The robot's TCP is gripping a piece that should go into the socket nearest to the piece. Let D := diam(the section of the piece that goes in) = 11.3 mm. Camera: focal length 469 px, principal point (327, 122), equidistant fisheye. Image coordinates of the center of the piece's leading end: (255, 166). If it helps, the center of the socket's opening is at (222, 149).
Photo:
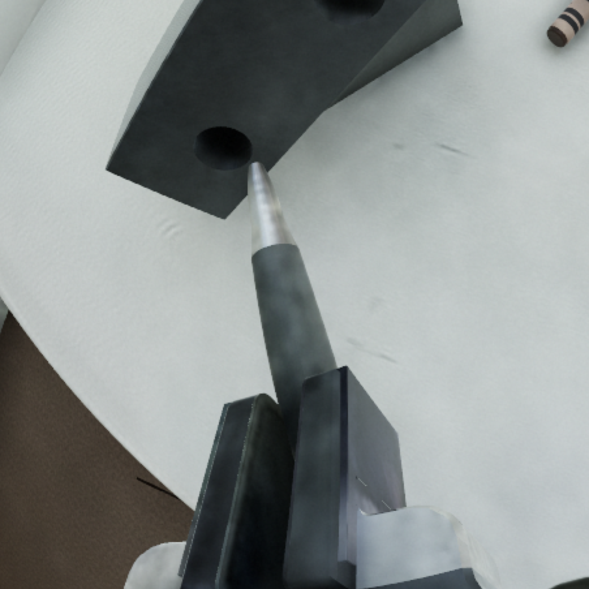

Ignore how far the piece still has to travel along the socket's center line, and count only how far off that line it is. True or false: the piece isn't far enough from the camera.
True

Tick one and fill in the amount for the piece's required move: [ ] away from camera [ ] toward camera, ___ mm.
Away from camera, 4.9 mm

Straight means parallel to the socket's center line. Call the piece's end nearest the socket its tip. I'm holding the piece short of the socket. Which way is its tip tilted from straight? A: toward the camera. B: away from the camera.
A
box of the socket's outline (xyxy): [193, 126, 252, 170]
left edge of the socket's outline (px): (193, 146)
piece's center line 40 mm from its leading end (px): (293, 330)
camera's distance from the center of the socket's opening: 12.0 cm
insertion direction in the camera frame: [-0.08, -0.64, 0.76]
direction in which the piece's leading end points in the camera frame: [-0.26, -0.72, 0.65]

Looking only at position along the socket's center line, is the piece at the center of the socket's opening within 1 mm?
no
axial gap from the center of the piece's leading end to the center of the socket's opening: 9.8 mm
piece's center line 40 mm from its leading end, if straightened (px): (252, 325)
